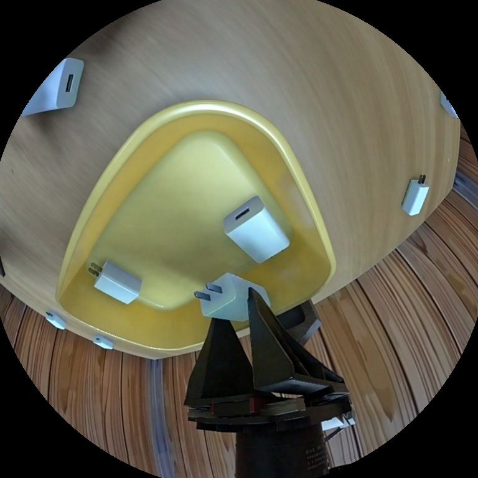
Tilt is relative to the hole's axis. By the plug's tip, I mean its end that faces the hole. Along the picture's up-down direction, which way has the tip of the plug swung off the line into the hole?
Upward
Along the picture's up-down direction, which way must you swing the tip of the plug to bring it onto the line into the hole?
Downward
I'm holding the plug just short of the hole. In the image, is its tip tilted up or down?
Up
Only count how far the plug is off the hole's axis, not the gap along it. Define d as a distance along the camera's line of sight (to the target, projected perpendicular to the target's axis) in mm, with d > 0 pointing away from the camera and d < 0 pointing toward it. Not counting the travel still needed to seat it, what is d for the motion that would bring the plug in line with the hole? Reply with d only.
-15.4
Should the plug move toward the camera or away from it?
toward
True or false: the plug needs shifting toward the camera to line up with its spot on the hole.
True
